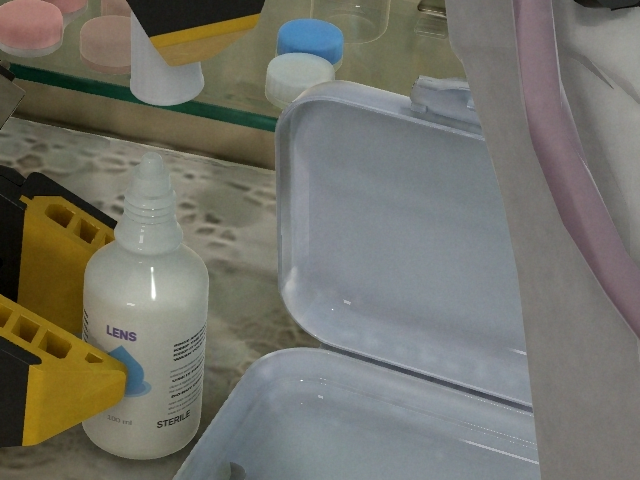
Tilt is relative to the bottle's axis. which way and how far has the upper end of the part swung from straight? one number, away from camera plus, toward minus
-3.0°
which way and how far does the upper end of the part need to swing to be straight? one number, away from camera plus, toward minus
+3.0°
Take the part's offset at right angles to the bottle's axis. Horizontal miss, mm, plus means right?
4.2 mm
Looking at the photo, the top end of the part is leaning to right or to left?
left
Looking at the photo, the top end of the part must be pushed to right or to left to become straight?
right
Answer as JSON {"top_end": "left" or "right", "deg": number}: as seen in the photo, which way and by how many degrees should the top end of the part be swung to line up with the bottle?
{"top_end": "right", "deg": 5.5}
